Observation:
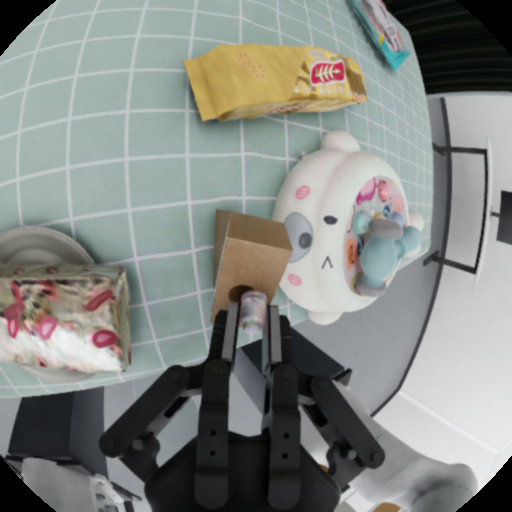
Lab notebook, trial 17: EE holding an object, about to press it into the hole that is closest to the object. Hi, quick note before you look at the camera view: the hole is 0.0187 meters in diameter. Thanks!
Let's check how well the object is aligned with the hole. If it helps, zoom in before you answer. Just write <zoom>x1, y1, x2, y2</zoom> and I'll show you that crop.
<zoom>210, 270, 310, 370</zoom>
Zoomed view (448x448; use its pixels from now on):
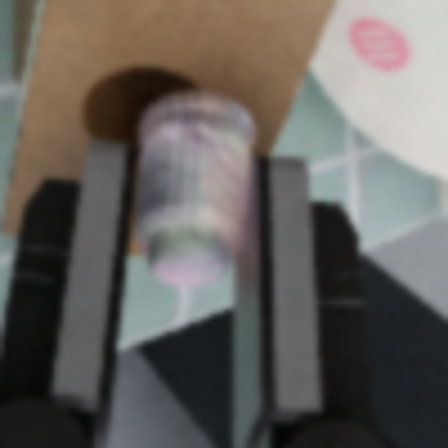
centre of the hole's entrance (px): [146, 115]
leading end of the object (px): [196, 126]
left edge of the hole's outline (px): [81, 115]
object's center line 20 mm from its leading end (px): [189, 241]
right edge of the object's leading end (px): [254, 128]
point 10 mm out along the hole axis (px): [145, 165]
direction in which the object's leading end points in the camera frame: [0.04, -0.62, 0.78]
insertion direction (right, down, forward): [-0.03, -0.56, 0.83]
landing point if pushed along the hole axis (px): [196, 111]
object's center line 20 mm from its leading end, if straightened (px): [201, 234]

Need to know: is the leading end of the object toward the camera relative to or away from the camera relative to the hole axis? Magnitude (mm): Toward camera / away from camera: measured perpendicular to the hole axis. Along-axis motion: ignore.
toward, 1 mm

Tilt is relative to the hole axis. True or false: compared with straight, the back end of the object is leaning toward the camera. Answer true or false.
false

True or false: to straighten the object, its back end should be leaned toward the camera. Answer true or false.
true

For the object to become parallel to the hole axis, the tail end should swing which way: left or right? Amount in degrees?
right, 4.1°
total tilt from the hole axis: 6.2°
